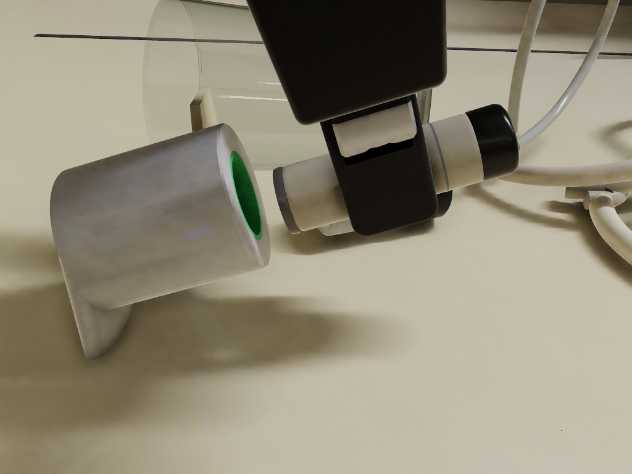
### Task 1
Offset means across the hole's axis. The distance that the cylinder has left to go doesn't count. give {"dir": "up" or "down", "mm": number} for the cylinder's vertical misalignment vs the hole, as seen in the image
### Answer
{"dir": "down", "mm": 4.1}
